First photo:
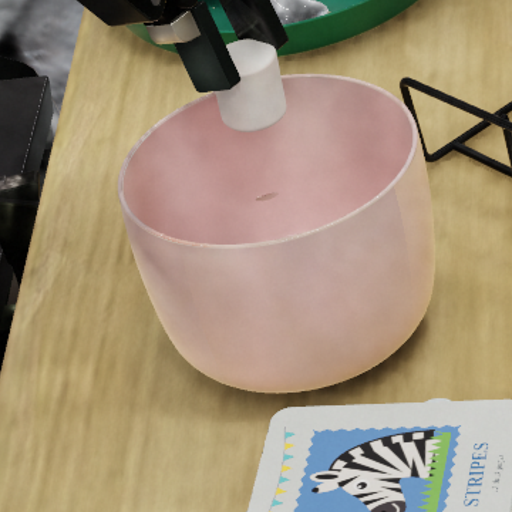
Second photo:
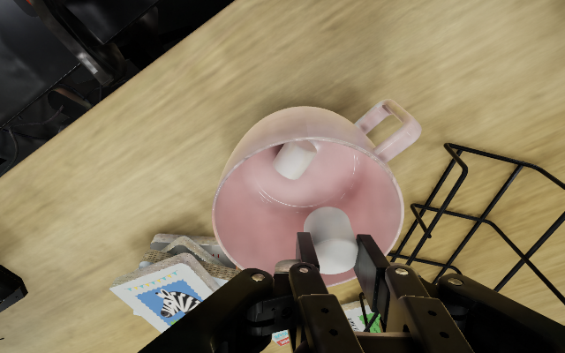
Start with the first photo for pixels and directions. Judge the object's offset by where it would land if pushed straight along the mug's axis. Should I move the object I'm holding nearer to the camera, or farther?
I should move it nearer.
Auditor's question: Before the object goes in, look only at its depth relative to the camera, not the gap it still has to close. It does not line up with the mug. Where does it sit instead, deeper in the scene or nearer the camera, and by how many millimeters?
Deeper in the scene, 15.4 mm
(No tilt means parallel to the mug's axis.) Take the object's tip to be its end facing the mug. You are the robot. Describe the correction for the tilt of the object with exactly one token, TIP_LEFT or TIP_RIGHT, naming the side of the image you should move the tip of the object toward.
TIP_RIGHT
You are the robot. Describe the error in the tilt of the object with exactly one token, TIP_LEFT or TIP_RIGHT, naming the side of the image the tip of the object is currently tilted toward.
TIP_LEFT
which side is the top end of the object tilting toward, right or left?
right
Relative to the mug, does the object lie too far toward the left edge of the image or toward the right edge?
It lies too far toward the left edge.
